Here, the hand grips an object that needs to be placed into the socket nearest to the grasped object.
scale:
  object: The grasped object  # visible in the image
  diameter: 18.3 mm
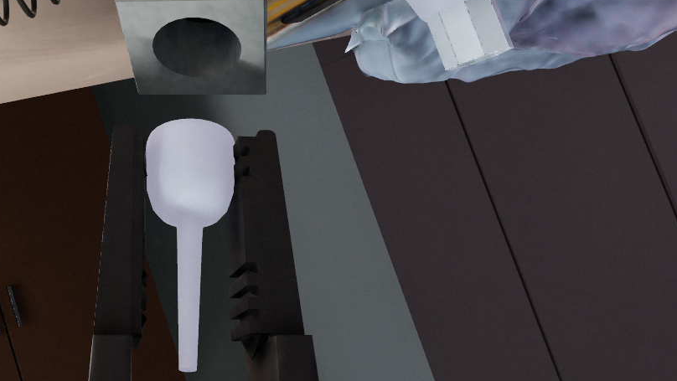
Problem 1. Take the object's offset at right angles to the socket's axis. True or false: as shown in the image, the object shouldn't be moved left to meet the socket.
False
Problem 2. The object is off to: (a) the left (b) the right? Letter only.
b
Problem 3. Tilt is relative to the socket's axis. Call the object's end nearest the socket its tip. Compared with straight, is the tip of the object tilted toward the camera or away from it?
The tip is tilted 2° toward the camera.
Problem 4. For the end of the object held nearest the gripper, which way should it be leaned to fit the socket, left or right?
left
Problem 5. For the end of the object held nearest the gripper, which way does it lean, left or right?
right
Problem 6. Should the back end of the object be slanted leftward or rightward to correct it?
It should be slanted leftward.
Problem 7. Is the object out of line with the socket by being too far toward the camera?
No
